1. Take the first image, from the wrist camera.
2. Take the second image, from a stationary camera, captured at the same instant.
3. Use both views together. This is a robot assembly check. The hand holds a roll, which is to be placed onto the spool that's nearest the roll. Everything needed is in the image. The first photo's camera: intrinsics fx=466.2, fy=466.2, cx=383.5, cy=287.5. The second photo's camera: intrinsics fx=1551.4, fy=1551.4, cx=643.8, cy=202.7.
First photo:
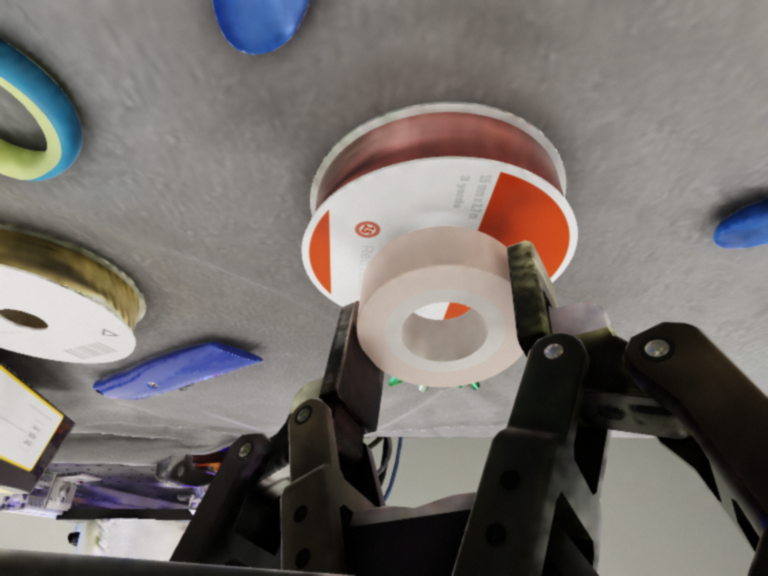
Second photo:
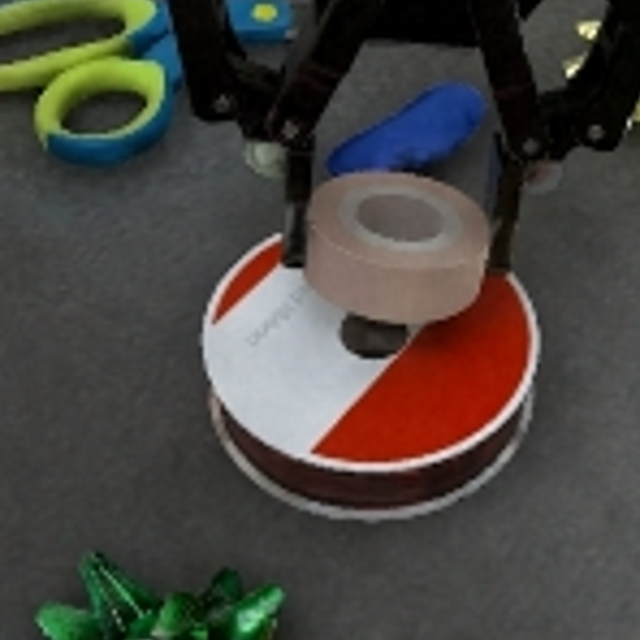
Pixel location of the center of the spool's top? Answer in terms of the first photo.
(436, 262)
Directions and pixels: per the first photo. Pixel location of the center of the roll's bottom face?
(440, 291)
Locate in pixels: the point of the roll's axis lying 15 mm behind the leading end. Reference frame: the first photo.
(443, 323)
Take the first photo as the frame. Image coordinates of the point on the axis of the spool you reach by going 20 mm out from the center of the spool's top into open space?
(439, 309)
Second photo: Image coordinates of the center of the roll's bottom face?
(390, 272)
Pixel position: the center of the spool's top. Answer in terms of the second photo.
(374, 331)
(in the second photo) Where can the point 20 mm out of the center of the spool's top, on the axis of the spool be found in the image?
(376, 288)
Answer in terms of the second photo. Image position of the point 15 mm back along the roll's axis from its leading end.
(398, 229)
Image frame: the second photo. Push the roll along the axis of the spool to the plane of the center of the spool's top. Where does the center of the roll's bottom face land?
(388, 312)
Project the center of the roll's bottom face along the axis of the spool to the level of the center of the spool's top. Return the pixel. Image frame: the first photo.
(437, 248)
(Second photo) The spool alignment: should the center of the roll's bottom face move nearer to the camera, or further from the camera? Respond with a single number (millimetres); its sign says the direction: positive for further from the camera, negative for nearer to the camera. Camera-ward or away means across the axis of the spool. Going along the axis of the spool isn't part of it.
-7.9
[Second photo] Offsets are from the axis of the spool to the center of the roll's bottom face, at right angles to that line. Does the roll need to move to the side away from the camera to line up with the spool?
No
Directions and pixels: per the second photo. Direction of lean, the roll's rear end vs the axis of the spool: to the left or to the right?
Right
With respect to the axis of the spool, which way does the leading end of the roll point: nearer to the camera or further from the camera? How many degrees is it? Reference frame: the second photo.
Nearer, 16 degrees
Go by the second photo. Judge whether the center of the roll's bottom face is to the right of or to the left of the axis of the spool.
Right
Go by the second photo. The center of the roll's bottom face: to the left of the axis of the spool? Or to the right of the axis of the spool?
Right
